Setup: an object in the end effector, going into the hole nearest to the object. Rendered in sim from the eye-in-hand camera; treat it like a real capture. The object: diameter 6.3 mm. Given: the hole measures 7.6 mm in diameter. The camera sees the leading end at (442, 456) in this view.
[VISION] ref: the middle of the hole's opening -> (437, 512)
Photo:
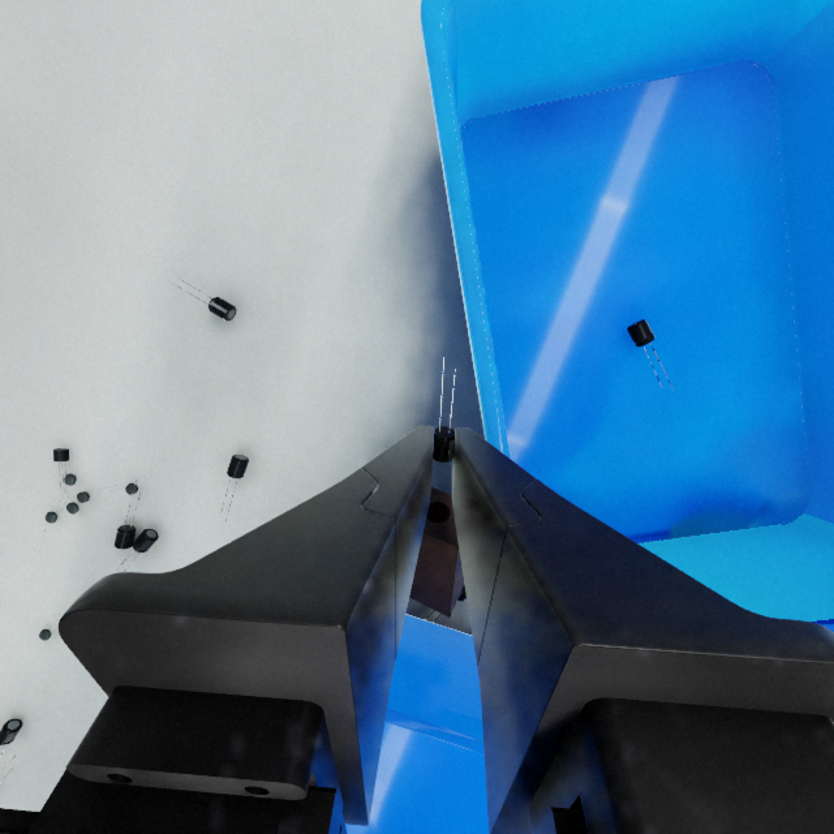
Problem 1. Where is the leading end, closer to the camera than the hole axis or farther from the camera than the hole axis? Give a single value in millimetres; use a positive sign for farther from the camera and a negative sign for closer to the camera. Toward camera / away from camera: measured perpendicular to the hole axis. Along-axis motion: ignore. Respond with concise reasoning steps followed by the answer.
Leading end at (442, 456), hole at (437, 512)
Gap along the axis ≈ 21.8 mm
Pushed straight in, it lands at (439, 508)
Its miss has a component of 4.1 px farther from the camera
Scale that way ≈ 2.7 px/mm
Offset = 4.1 / 2.7 = 1.5 mm
Answer: 1.5
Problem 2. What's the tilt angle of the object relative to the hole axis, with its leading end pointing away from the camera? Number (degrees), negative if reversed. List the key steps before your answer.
If it were straight, the object would be seen about 45° from end-on
It's seen about 52° from end-on
Its tail end leans 52 - 45 = 7° farther from the camera, so its leading end points closer to the camera
Answer: -7
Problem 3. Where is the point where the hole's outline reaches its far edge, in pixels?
(438, 501)
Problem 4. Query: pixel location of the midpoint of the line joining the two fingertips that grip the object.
(447, 438)
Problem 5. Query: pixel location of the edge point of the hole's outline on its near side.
(436, 523)
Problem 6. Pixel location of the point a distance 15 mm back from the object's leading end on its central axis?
(446, 408)
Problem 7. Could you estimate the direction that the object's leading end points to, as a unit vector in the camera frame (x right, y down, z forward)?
[-0.03, 0.84, 0.54]
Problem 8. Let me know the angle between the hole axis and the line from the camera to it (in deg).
38
